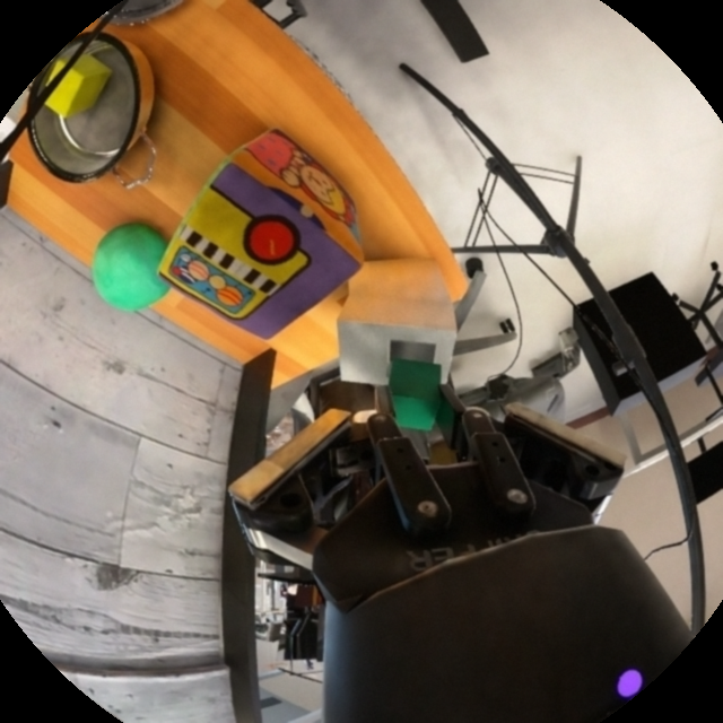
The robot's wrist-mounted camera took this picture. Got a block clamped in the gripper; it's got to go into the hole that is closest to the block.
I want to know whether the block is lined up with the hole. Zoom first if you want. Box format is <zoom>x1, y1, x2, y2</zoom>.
<zoom>350, 290, 470, 410</zoom>
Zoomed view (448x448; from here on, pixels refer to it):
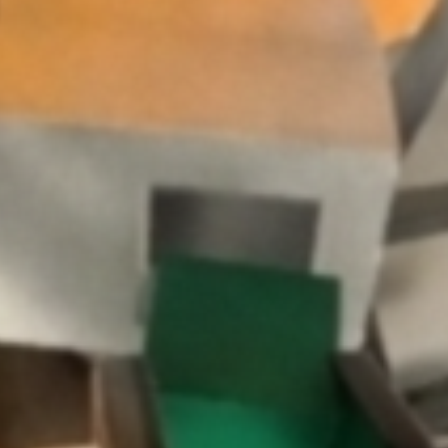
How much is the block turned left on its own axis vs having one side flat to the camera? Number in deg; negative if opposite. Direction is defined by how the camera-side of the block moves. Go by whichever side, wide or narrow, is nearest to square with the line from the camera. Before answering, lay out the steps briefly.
Across its leading end, its midline runs from [153, 310] to [325, 335]
Square to the camera, that would run from [152, 314] to [326, 331]
So it's rolled about 4° right
So: -4
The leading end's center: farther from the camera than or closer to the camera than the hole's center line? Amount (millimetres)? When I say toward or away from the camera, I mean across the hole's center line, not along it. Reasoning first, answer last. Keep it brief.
Leading end at [239, 322], hole at [230, 267]
Gap along the axis ≈ 3.8 mm
Pushed straight in, it lands at [240, 308]
Its miss has a component of 40.6 px farther from the camera
Scale that way ≈ 4.61 px/mm
Offset = 40.6 / 4.61 = 8.8 mm
So: 8.8 mm farther
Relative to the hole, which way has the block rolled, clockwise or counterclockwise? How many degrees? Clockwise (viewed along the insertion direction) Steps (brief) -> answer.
Across its leading end, its midline runs from [153, 310] to [325, 335]
Matched to the hole, that would run from [152, 313] to [326, 332]
So it's rolled about 3° clockwise
So: 3 degrees clockwise
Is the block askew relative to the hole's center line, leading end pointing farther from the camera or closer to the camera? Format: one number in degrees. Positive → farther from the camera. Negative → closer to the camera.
-7
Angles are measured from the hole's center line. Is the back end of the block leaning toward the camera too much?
No
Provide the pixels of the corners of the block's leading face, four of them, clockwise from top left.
[160, 248], [342, 275], [309, 389], [146, 365]
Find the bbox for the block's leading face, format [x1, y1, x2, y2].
[146, 248, 342, 389]
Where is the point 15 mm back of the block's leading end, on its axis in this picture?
[232, 391]
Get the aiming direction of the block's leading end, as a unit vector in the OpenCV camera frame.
[0.19, -0.69, 0.69]
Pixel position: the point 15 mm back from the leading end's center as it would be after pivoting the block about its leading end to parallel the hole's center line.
[235, 384]
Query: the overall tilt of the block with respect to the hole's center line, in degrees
7
